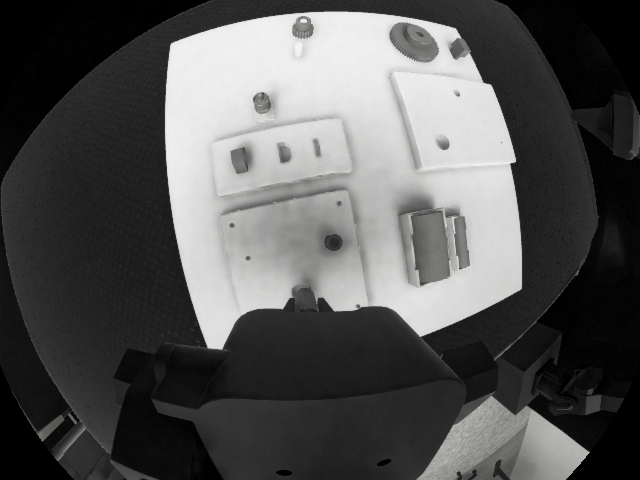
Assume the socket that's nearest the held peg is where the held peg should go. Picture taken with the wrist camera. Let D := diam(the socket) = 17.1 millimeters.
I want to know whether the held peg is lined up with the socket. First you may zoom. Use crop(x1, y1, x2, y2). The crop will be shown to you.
crop(270, 260, 370, 360)
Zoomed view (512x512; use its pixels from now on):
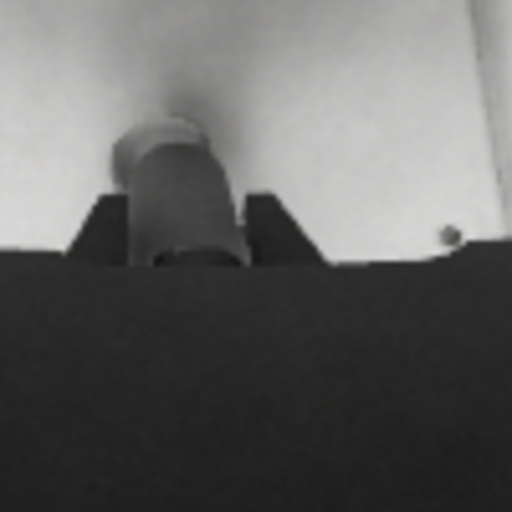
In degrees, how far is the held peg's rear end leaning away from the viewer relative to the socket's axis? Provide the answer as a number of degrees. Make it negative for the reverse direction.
0
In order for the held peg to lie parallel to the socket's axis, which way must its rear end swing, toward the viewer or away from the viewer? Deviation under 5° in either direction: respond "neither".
neither
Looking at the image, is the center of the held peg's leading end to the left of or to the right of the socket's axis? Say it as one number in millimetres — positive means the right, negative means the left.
2.0
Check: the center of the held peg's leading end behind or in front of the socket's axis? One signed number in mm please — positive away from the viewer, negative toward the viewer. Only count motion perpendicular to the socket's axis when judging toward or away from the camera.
3.0
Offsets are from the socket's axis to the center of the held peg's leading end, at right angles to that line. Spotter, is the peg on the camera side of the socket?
No
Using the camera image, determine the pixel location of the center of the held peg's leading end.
(178, 189)
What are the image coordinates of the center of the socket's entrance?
(162, 167)
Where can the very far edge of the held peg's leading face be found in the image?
(184, 235)
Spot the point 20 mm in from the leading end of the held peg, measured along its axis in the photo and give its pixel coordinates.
(184, 229)
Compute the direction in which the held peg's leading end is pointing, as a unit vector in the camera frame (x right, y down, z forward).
[-0.10, -0.06, 0.99]
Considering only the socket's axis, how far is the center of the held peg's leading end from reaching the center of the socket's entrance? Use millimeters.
Hard to tell at this size: probably 0 to 14 mm. A closer look would help.
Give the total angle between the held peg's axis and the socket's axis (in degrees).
0°
